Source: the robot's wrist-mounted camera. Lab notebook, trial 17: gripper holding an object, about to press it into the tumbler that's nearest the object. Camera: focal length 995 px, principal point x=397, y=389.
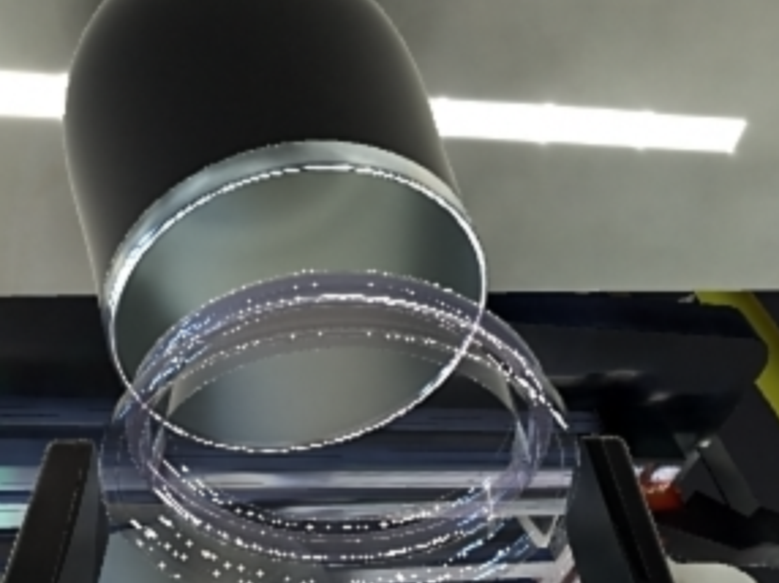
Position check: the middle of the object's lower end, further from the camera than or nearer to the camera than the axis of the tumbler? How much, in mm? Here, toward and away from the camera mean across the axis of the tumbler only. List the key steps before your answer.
Leading end at x=341, y=417, tumbler at x=305, y=326
Gap along the axis ≈ 33.6 mm
Pushed straight in, it lands at x=304, y=293
Its miss has a component of 31.9 px nearer to the camera
Scale that way ≈ 3.65 px/mm
Offset = 31.9 / 3.65 = 8.7 mm
Final answer: 8.7 mm nearer

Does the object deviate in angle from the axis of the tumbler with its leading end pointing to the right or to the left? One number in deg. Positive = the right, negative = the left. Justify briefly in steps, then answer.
Leading end at x=341, y=417
10 mm back along its center line: x=342, y=462
If it were straight, that would be at x=354, y=461
The difference has a component of 12.2 px to the left
At about 5.94 px/mm, that's 12.2 / 5.94 = 2.1 mm
Its tail end leans asin(2.1 / 10) = 12° that way, so its leading end points to the right
Final answer: 12

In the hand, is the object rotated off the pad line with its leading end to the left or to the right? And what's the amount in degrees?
0°
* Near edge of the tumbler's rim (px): x=261, y=179
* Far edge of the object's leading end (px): x=372, y=528
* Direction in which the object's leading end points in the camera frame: [-0.05, -0.74, 0.67]
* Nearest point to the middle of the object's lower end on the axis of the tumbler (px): x=341, y=450
